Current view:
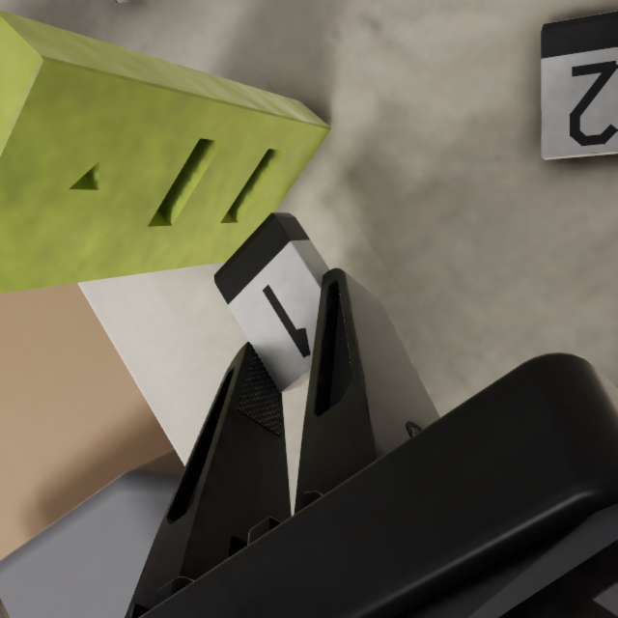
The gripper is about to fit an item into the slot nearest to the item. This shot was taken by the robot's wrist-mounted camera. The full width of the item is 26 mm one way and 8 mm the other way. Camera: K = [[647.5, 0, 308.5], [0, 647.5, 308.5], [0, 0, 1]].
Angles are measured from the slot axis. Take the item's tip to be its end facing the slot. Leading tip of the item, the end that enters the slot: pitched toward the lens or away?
Away
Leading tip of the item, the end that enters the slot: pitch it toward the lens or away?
Toward the lens
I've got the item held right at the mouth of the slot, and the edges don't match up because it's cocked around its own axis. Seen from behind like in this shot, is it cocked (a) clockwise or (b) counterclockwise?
b
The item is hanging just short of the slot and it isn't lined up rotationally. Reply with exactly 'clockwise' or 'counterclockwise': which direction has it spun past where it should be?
counterclockwise
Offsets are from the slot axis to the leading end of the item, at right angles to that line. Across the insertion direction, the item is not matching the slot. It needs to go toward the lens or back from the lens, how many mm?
Back from the lens, 3 mm.
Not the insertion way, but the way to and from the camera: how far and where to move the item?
3 mm farther from the camera
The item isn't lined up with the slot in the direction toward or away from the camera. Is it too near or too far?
Too near
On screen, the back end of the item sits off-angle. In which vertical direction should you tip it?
Up
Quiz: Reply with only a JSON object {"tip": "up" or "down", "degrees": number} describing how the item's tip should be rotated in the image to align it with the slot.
{"tip": "down", "degrees": 13}
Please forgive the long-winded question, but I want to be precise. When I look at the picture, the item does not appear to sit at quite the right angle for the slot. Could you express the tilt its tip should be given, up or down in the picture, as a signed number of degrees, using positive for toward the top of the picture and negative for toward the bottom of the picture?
-13°
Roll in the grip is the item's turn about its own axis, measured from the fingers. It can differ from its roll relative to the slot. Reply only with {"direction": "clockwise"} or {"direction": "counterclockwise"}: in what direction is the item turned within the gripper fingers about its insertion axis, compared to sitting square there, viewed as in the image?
{"direction": "counterclockwise"}
